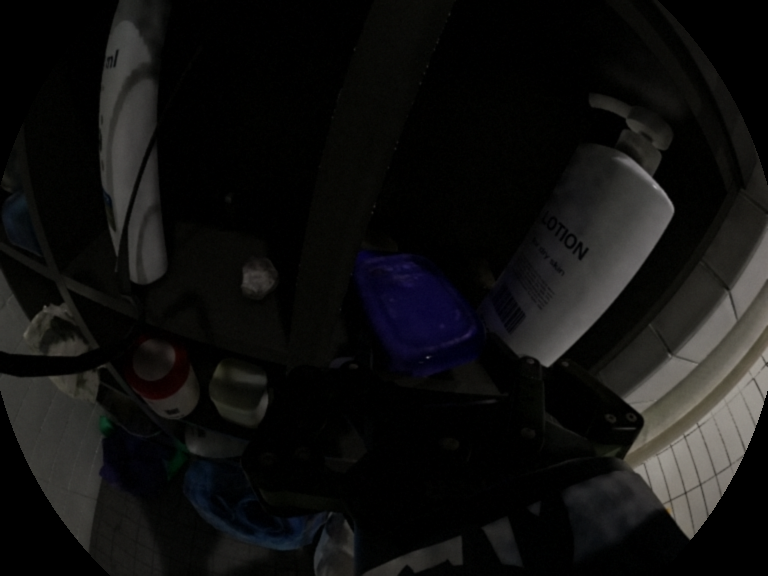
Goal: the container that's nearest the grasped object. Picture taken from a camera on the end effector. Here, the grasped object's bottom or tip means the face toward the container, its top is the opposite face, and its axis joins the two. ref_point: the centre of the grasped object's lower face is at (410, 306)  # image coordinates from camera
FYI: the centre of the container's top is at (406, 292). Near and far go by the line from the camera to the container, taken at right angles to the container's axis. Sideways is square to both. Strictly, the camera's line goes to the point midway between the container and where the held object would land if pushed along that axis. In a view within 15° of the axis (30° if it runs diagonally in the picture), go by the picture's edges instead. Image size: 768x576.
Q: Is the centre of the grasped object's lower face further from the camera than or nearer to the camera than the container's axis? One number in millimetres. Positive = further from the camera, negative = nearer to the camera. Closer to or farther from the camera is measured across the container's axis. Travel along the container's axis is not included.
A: -31.5
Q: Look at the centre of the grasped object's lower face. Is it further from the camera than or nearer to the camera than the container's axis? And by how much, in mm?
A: 31.5 mm nearer
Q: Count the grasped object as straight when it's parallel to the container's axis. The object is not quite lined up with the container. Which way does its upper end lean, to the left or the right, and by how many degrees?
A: To the left, 16°
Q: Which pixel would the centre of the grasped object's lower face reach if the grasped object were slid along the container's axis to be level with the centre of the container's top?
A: (403, 320)
